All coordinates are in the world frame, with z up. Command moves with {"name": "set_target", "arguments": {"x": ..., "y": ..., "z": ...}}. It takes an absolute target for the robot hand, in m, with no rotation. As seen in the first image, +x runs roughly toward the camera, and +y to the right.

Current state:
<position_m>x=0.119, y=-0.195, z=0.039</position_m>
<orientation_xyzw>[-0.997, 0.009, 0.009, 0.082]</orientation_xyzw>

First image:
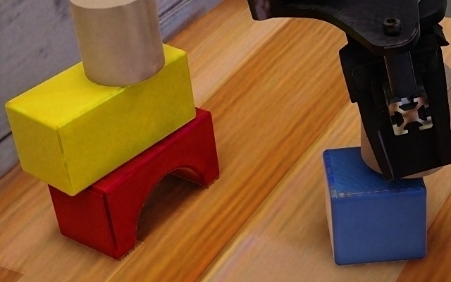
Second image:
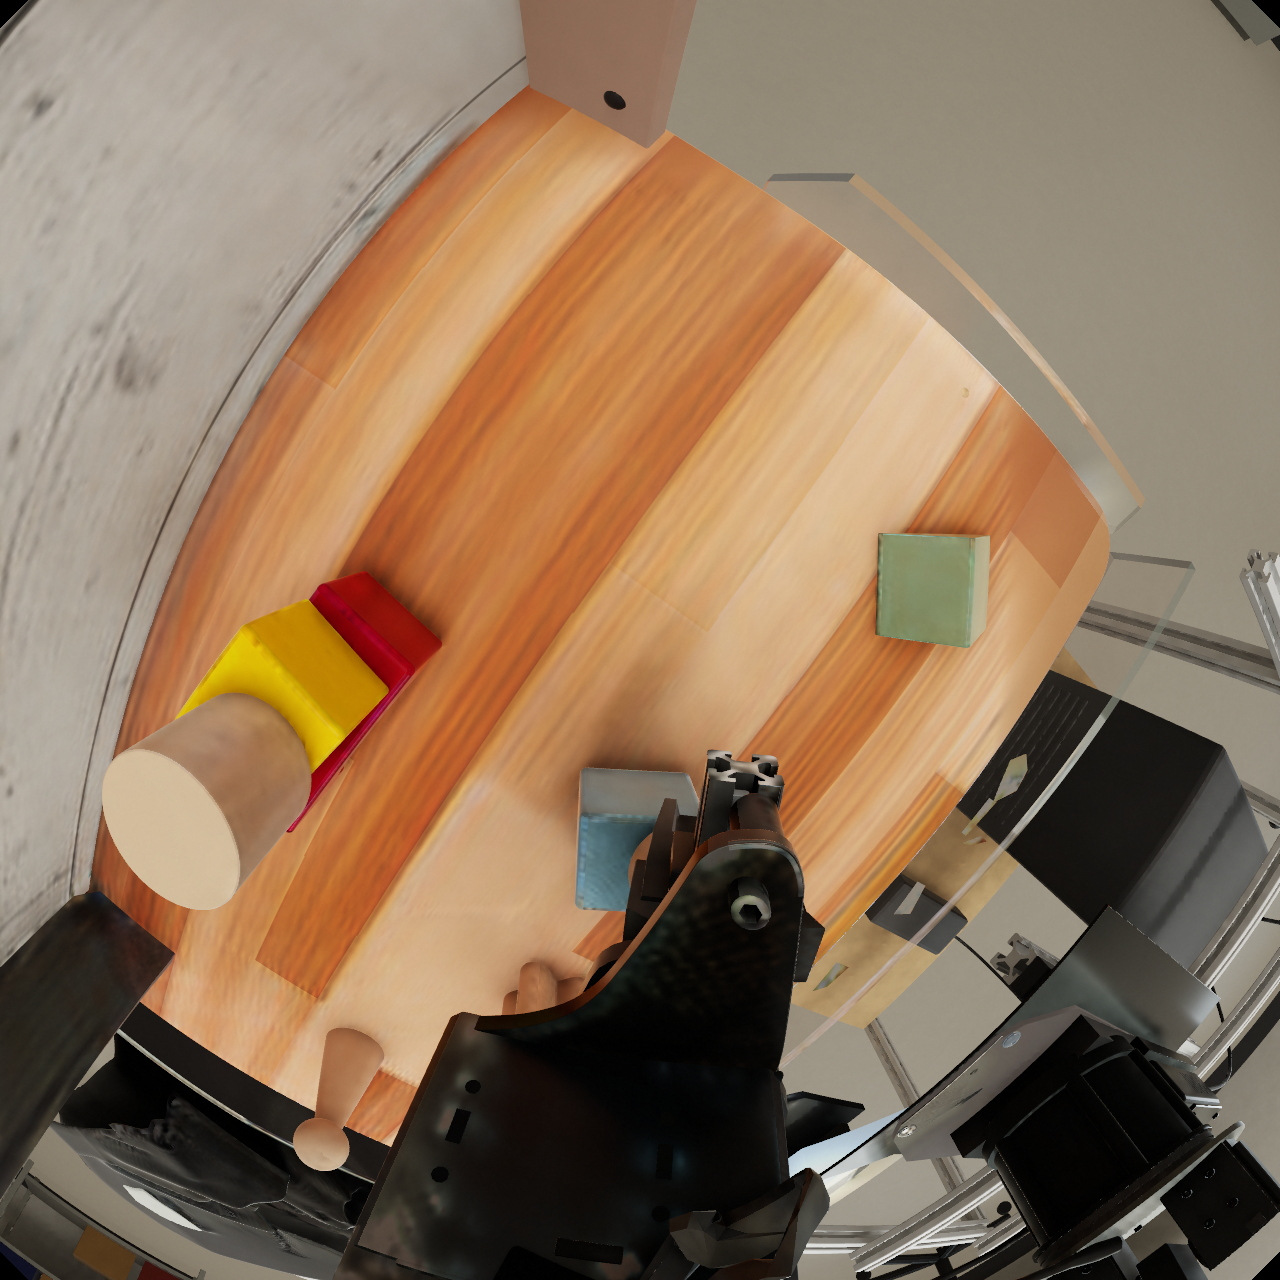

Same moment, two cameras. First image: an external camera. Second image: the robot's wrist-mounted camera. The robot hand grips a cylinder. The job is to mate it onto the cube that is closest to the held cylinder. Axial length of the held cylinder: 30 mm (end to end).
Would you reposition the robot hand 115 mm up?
{"name": "set_target", "arguments": {"x": 0.119, "y": -0.195, "z": 0.154}}
